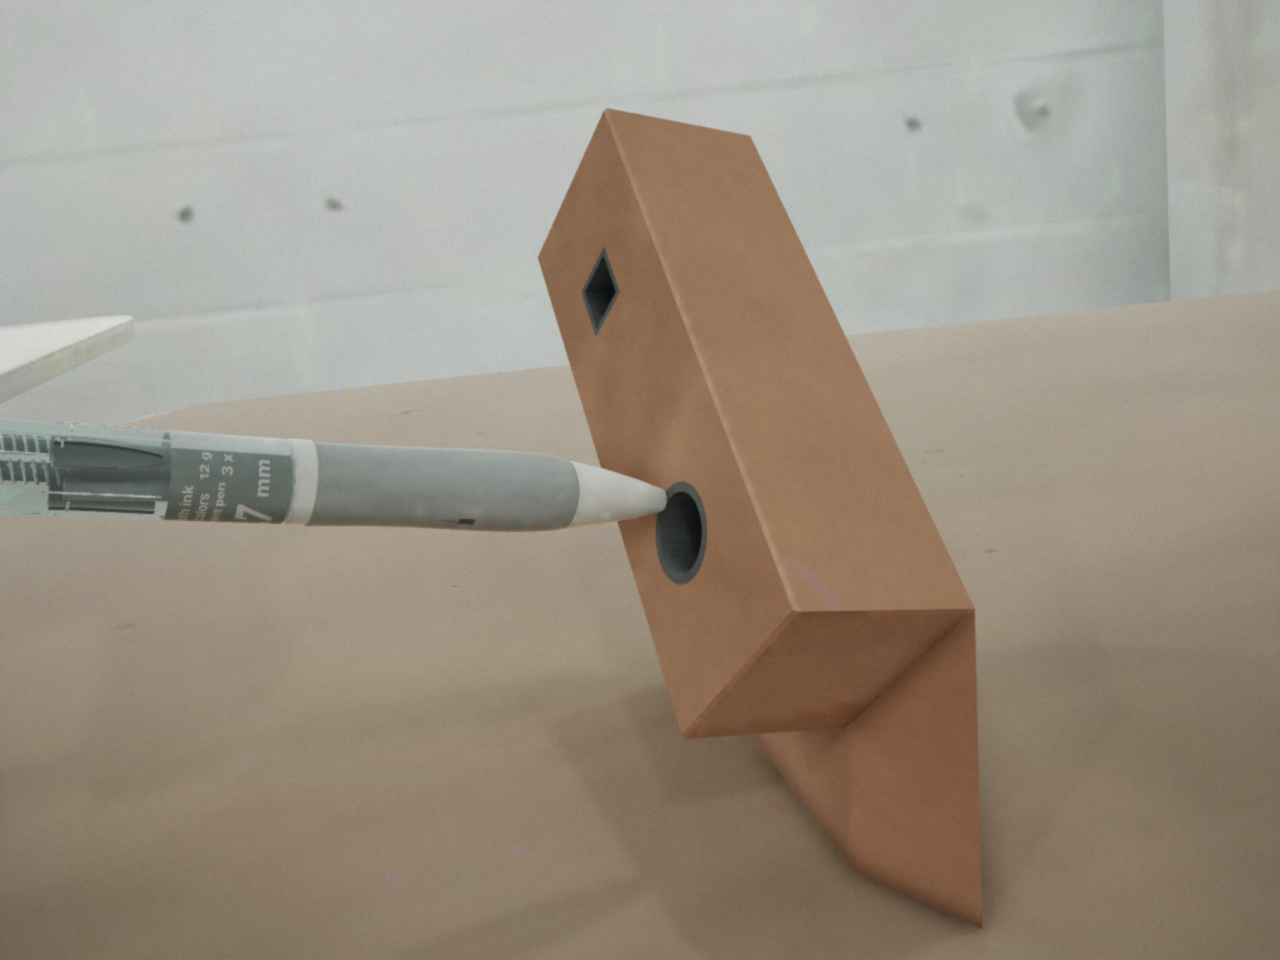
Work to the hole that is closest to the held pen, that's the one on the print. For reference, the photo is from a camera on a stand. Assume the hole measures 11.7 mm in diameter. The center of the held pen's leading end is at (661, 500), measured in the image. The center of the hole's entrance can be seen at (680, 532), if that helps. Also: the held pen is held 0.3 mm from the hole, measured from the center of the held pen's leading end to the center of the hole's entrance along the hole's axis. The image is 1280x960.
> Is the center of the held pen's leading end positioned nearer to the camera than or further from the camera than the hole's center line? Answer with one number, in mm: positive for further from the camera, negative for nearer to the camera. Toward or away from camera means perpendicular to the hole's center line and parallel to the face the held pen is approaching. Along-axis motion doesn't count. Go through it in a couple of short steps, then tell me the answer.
Leading end at (661, 500), hole at (680, 532)
Gap along the axis ≈ 0.3 mm
Pushed straight in, it lands at (663, 500)
Its miss has a component of 17.9 px further from the camera
Scale that way ≈ 3.42 px/mm
Offset = 17.9 / 3.42 = 5.2 mm
Answer: 5.2
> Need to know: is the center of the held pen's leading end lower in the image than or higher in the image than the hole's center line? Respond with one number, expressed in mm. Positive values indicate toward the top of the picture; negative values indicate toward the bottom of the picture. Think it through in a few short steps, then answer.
Leading end at (661, 500), hole at (680, 532)
Gap along the axis ≈ 0.3 mm
Pushed straight in, it lands at (663, 500)
Its miss has a component of 32.2 px toward the top of the picture
Scale that way ≈ 7.04 px/mm
Offset = 32.2 / 7.04 = 4.6 mm
Answer: 4.6
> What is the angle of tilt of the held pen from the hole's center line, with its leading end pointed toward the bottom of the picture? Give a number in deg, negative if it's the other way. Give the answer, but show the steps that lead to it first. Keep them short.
Leading end at (661, 500)
50 mm back along its center line: (314, 481)
If it were straight, that would be at (311, 489)
The difference has a component of 7.2 px toward the top of the picture
At about 8.0 px/mm, that's 7.2 / 8.0 = 0.9 mm
Its tail end leans asin(0.9 / 50) = 1° that way, so its leading end points toward the bottom of the picture
Answer: 1
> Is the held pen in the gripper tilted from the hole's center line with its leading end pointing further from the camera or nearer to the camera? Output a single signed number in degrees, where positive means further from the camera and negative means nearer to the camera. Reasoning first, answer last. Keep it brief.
If it were straight, the held pen would be seen about 61° from end-on
It's seen about 60° from end-on
Its tail end leans 61 - 60 = 1° nearer to the camera, so its leading end points further from the camera
Answer: 1
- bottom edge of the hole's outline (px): (679, 574)
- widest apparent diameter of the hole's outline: 83 px
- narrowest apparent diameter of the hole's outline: 41 px
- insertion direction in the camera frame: [0.89, 0.04, 0.46]
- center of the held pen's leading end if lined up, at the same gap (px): (678, 532)
